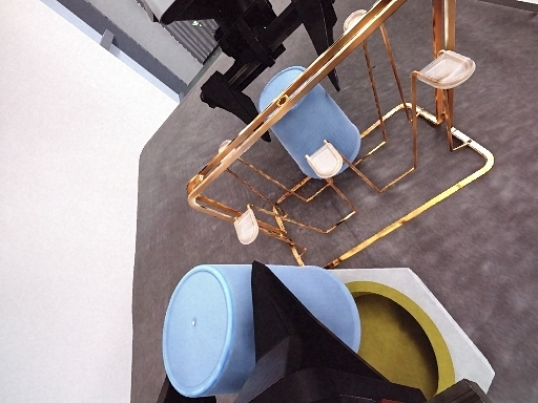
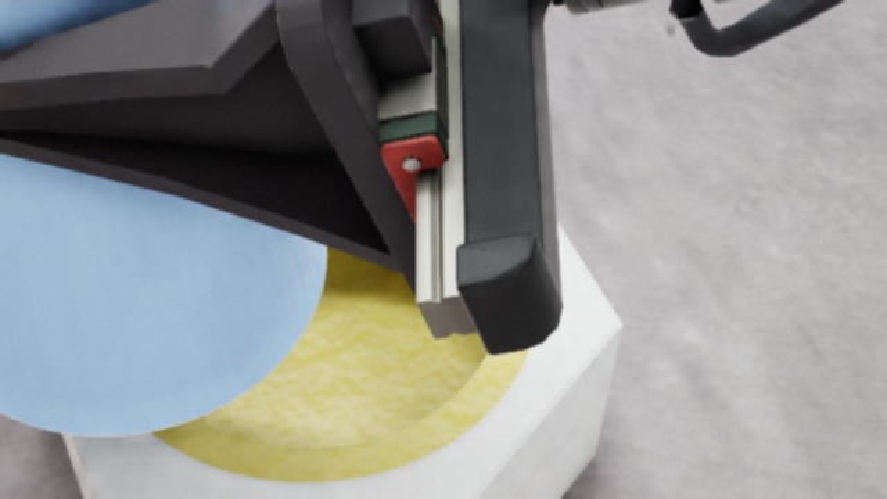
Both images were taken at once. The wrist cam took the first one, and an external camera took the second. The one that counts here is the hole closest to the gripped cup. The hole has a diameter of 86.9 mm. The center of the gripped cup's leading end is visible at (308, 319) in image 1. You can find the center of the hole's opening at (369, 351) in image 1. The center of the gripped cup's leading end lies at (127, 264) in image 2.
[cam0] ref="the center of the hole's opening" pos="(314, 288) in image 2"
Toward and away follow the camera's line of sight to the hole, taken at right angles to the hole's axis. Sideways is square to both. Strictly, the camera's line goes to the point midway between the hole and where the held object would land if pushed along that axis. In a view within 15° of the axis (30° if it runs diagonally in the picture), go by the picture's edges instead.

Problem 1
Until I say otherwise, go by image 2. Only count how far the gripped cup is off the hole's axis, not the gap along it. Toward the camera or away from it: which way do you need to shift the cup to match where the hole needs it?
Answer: Away
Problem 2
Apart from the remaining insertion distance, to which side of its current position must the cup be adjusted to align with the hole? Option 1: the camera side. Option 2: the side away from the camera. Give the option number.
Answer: 2
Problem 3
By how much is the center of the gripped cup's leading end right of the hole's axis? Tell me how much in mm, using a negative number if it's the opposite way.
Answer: -39.8
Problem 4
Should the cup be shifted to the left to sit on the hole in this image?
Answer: No
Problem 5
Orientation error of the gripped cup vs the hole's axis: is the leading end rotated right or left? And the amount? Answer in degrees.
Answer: right, 2°
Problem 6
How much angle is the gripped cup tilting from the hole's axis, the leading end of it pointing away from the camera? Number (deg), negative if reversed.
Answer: 3
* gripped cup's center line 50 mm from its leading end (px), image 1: (268, 320)
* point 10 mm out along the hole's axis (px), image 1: (365, 353)
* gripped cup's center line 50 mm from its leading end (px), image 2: (85, 103)
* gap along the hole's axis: 29.4 mm
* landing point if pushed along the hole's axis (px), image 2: (143, 346)
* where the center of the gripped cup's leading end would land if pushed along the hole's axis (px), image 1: (324, 318)
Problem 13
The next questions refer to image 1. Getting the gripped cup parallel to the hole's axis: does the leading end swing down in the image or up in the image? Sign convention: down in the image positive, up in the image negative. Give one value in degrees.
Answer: -1
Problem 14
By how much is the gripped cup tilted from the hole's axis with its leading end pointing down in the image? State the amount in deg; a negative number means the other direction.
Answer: 1
